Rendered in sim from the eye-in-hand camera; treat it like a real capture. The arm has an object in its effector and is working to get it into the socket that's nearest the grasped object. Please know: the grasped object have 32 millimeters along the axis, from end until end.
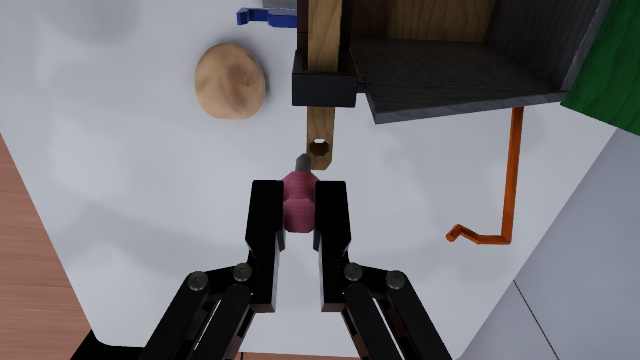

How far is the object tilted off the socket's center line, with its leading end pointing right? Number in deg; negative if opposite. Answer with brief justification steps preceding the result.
Leading end at (304, 155)
30 mm back along its center line: (299, 212)
If it were straight, that would be at (301, 213)
The difference has a component of 2.6 px left
At about 3.68 px/mm, that's 2.6 / 3.68 = 0.7 mm
Its back end leans asin(0.7 / 30) = 1° that way, so its leading end points right
So: 1
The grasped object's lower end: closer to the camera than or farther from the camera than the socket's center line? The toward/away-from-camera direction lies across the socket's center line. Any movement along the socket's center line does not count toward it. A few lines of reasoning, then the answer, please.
Leading end at (304, 155), socket at (319, 147)
Gap along the axis ≈ 1.2 mm
Pushed straight in, it lands at (304, 153)
Its miss has a component of 6.7 px farther from the camera
Scale that way ≈ 2.51 px/mm
Offset = 6.7 / 2.51 = 2.7 mm
So: farther
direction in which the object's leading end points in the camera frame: [0.01, -0.57, 0.82]
